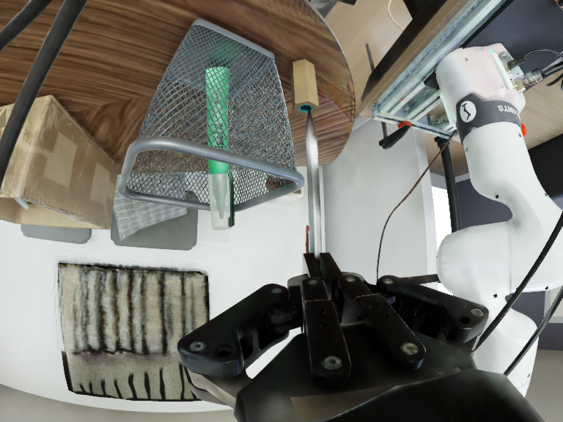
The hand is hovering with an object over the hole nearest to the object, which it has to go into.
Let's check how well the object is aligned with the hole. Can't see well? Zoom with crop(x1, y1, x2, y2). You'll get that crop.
crop(260, 60, 360, 160)
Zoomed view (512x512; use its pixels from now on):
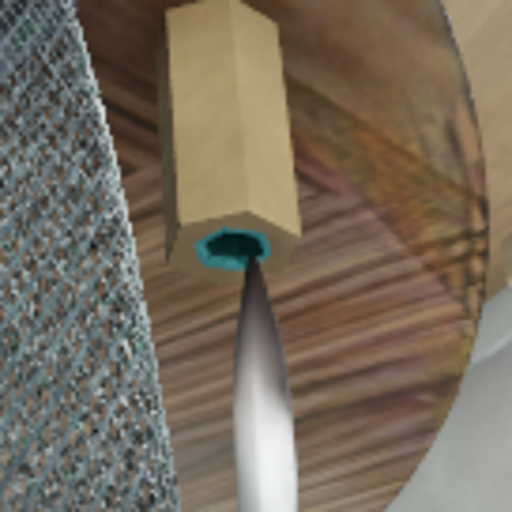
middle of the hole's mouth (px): [232, 249]
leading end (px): [252, 258]
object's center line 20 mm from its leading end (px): [260, 383]
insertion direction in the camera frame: [-0.02, -0.98, 0.20]
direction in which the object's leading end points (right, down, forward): [-0.02, -0.99, 0.11]
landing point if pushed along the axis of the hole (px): [251, 245]
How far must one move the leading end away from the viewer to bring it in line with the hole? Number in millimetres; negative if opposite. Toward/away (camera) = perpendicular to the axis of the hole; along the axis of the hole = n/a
0.8
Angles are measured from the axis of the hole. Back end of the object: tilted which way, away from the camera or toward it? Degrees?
Away from the camera, 5.4°
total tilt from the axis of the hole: 5.4°
